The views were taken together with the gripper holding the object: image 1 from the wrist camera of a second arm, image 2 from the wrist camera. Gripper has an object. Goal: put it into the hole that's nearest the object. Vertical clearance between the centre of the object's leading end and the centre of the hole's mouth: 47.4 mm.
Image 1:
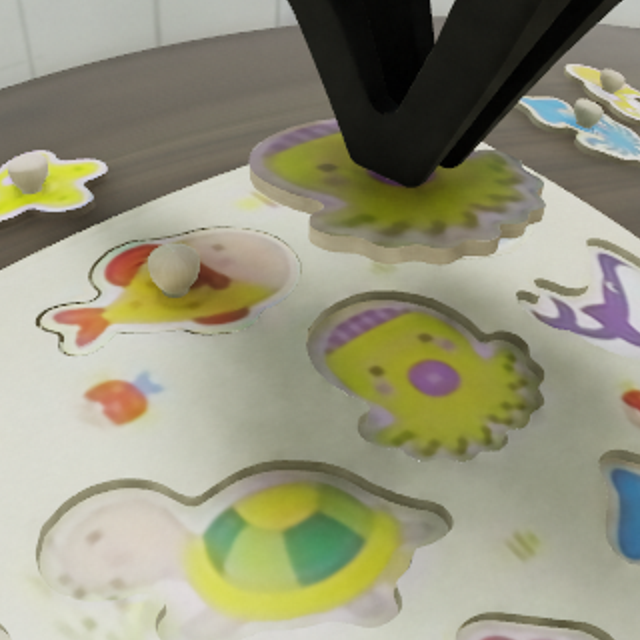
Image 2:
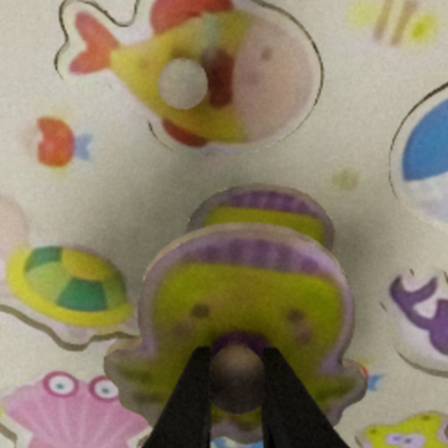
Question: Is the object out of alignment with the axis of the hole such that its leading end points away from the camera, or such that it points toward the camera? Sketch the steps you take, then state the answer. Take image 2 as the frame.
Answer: If it were straight, the object would be seen about 43° from end-on
It's seen about 39° from end-on
Its back end leans 43 - 39 = 4° toward the camera, so its leading end points away from the camera
Answer: Away

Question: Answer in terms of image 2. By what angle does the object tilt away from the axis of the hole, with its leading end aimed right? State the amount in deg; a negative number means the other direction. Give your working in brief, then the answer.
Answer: Leading end at (238, 343)
10 mm back along its center line: (241, 375)
If it were straight, that would be at (241, 378)
The difference has a component of 0.4 px left
At about 4.82 px/mm, that's 0.4 / 4.82 = 0.1 mm
Its back end leans asin(0.1 / 10) = 1° that way, so its leading end points right
Answer: 1

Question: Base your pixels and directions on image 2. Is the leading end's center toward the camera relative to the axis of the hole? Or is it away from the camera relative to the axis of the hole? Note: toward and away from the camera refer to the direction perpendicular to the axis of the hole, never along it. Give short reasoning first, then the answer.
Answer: Image 2: leading end at (238, 343), hole at (255, 270)
Image 1: leading end at (398, 187), hole at (431, 368)
Let g be the gap along the axis, d the offset away from image 2's camera, and s the offset to the right in image 2
s ≈ -6.9 mm
In image 2 it looks 15.5 mm out along the axis: 0.58 g + 0.81 d + 0.03 s = 15.5
In image 1 it looks 34.4 mm out along the axis: 0.76 g - 0.17 d + 0.62 s = 34.4
Solving: g = 47.6 mm, d = -14.7 mm
Answer: Toward
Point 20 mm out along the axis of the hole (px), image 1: (450, 305)
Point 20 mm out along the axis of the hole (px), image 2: (262, 311)
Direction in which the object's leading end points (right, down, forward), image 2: [0.02, -0.33, 0.94]
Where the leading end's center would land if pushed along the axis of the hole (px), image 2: (229, 234)
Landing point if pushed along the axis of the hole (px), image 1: (365, 355)
